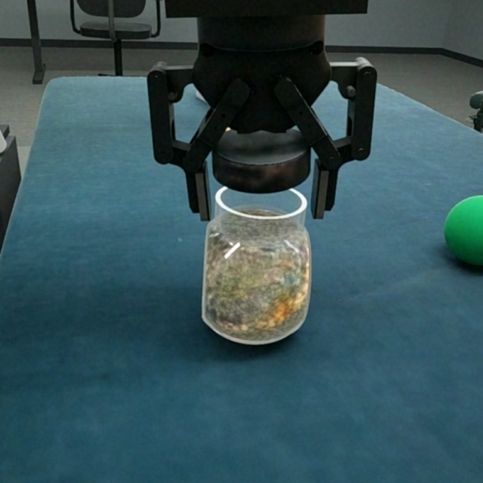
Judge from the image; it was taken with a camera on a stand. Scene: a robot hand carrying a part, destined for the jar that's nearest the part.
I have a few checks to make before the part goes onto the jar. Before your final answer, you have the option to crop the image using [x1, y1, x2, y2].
[180, 100, 330, 250]
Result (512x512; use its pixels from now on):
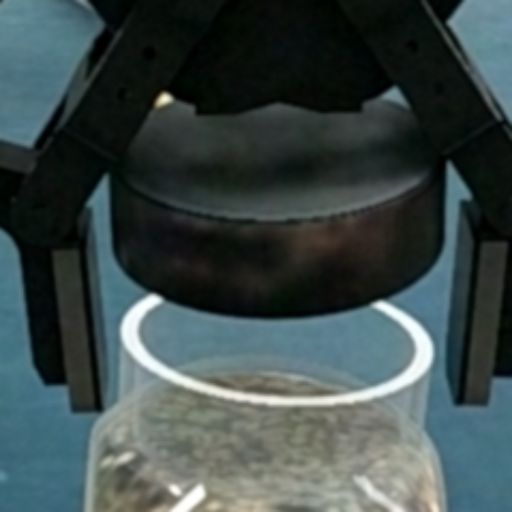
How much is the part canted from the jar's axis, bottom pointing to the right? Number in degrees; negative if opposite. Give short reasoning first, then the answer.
Bottom at (277, 239)
10 mm back along its center line: (277, 192)
If it were straight, that would be at (281, 190)
The difference has a component of 4.3 px to the left
At about 5.14 px/mm, that's 4.3 / 5.14 = 0.8 mm
Its rear end leans asin(0.8 / 10) = 5° that way, so its bottom points to the right
Final answer: 5
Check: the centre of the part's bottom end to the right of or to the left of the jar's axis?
Left
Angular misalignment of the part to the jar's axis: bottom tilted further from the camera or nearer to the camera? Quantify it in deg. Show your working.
If it were straight, the part would be seen about 69° from end-on
It's seen about 63° from end-on
Its rear end leans 69 - 63 = 6° nearer to the camera, so its bottom points further from the camera
Final answer: Further, 6 degrees
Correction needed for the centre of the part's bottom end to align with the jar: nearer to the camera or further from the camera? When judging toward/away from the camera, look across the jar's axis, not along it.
Nearer
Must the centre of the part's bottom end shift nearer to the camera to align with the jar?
Yes
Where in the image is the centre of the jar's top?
(276, 336)
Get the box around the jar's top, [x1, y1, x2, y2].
[120, 277, 431, 404]
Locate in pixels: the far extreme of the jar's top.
(281, 278)
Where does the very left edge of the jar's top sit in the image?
(120, 324)
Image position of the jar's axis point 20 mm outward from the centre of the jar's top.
(285, 240)
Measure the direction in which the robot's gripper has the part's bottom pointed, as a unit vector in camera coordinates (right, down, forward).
[0.03, 0.82, 0.57]
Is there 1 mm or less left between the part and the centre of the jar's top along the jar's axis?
No
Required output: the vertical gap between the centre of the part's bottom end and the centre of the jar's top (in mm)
14.9 mm
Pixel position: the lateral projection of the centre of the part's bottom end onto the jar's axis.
(282, 265)
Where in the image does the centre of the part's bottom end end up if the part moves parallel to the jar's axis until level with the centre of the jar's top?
(271, 309)
